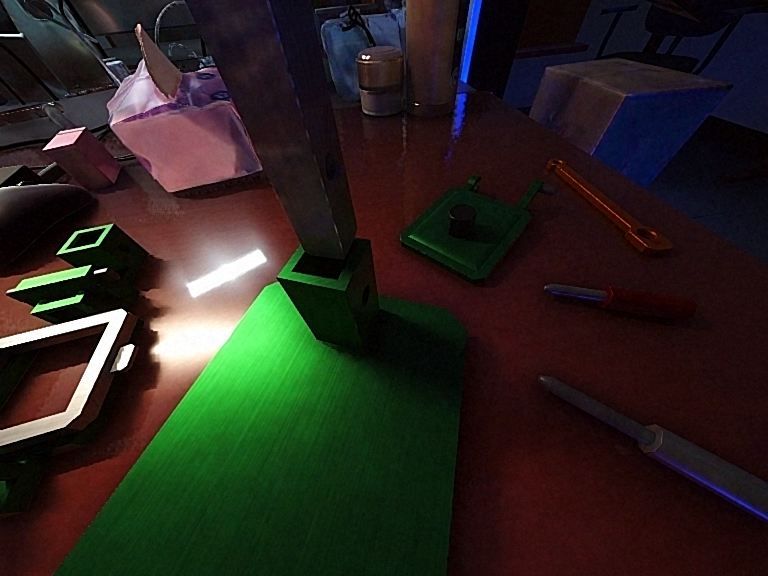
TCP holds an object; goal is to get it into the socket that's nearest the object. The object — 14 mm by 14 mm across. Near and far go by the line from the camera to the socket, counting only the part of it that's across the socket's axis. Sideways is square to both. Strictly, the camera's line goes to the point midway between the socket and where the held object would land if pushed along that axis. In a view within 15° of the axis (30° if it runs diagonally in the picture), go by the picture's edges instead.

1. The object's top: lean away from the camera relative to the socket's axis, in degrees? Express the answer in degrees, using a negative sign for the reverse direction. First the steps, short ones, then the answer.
If it were straight, the object would be seen about 50° from end-on
It's seen about 50° from end-on
Its top leans 50 - 50 = 0°
=> 0
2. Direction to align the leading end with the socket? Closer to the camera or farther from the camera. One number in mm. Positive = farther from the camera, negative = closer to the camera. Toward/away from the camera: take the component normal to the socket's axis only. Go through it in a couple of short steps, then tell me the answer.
Leading end at x=333, y=245, socket at x=325, y=257
Gap along the axis ≈ 1.3 mm
Pushed straight in, it lands at x=334, y=248
Its miss has a component of 6.5 px farther from the camera
Scale that way ≈ 1.98 px/mm
Offset = 6.5 / 1.98 = 3.3 mm
=> -3.3
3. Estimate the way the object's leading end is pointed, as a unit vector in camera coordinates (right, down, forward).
[0.08, 0.60, 0.80]
